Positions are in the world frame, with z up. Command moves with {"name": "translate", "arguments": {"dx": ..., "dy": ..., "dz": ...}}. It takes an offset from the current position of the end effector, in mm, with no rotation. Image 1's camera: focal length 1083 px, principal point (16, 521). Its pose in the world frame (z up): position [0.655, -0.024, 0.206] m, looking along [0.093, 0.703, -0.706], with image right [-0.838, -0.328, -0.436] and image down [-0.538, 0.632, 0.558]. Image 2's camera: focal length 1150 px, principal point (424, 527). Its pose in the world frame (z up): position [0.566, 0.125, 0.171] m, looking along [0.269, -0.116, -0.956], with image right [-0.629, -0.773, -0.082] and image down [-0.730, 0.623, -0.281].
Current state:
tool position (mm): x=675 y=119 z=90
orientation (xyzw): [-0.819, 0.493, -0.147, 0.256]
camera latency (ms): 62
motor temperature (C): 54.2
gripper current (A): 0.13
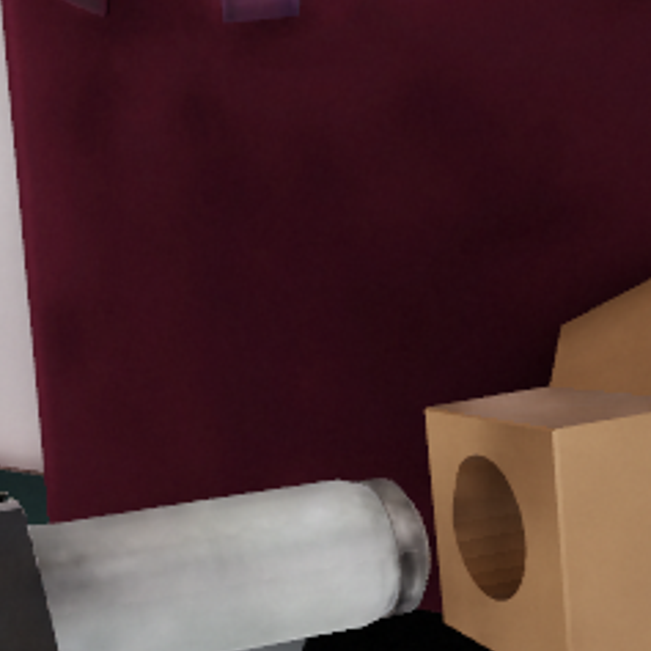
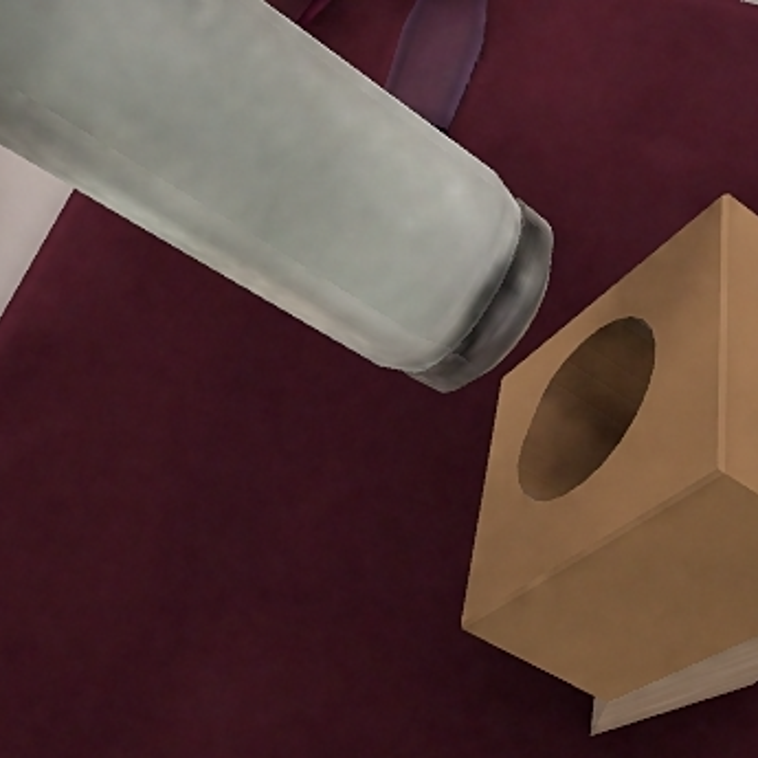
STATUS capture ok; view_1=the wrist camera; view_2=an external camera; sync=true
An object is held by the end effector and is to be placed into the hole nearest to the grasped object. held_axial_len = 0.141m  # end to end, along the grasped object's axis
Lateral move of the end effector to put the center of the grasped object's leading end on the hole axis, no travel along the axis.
{"name": "translate", "arguments": {"dx": 0, "dy": 4, "dz": -3}}
